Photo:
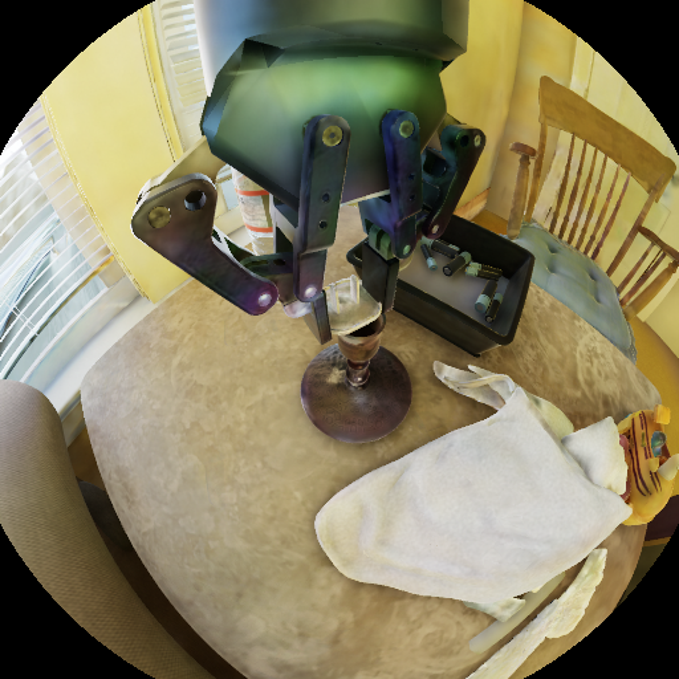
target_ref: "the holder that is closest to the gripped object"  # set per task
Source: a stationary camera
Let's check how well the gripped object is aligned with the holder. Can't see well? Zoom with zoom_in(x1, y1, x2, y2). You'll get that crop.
zoom_in(280, 250, 420, 390)
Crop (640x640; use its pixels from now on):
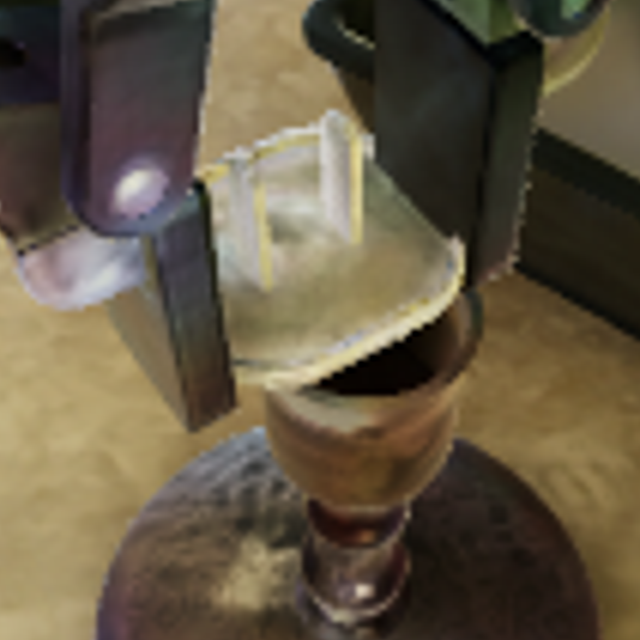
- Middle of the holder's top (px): (363, 310)
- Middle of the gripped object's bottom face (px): (299, 256)
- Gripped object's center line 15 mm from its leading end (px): (294, 168)
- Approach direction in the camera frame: [0.03, 0.57, 0.82]
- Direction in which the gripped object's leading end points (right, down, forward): [0.05, 0.56, 0.83]
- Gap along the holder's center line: 3.7 mm
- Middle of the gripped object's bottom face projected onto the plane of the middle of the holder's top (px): (300, 276)
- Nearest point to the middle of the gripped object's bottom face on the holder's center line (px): (364, 290)
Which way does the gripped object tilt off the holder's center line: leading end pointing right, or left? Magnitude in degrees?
Right, 1°
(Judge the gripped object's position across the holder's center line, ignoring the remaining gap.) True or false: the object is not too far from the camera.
False
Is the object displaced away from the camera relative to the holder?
Yes
